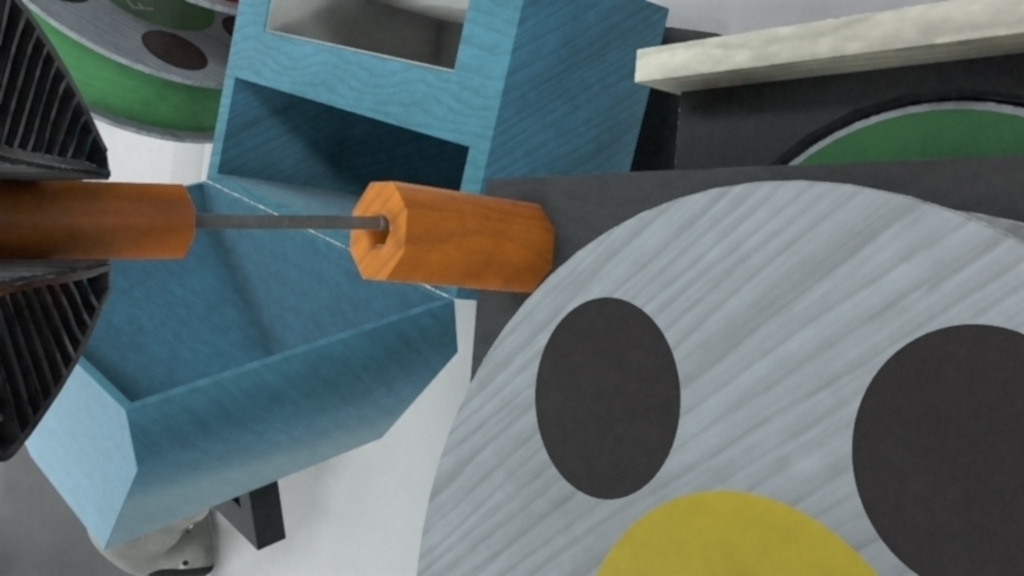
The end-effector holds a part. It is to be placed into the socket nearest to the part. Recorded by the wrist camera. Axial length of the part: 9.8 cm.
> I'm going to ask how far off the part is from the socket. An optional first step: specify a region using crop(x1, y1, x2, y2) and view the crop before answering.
crop(250, 110, 460, 320)
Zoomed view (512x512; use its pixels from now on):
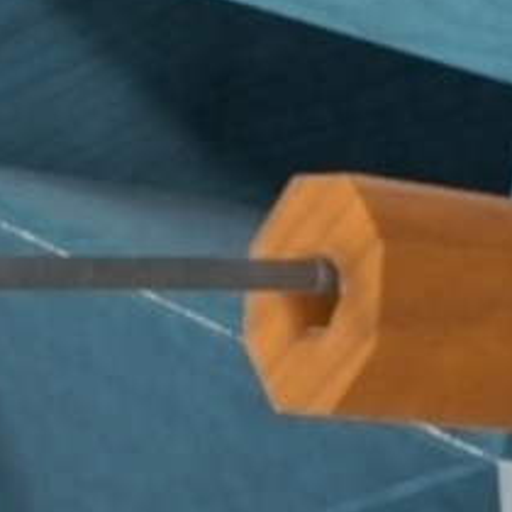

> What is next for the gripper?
Tilt the part's tail end 6° up in the image, pivoting on its leading end. Shift the part 2.0 mm down in the image and 5.2 mm away from the camera. Then guide it straight in.

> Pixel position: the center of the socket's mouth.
[309, 294]

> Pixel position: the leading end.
[335, 275]

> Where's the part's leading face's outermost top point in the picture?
[336, 255]

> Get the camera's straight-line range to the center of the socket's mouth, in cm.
25.0 cm

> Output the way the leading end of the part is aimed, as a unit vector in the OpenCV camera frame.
[0.75, -0.03, 0.66]

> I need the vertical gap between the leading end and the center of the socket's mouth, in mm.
0.9

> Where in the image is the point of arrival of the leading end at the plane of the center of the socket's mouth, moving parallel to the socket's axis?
[344, 276]

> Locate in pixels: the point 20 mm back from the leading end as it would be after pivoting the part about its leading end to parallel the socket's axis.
[142, 251]

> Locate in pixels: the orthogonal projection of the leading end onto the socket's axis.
[301, 293]
